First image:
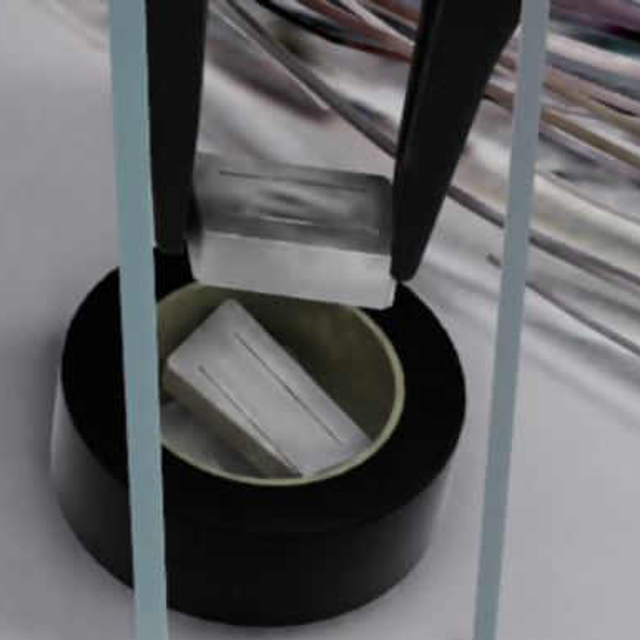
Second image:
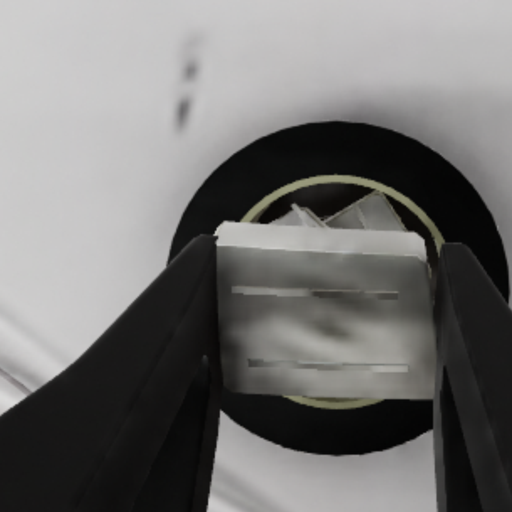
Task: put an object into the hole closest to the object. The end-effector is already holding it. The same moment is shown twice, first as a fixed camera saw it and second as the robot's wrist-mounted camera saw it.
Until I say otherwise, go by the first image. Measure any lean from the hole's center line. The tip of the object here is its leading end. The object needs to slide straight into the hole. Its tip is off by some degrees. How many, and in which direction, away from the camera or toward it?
14 degrees, toward the camera.
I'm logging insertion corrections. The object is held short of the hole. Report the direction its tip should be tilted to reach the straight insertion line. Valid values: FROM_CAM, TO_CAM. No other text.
FROM_CAM
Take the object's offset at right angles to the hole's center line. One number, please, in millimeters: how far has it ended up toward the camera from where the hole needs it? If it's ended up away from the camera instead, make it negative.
+5.2 mm
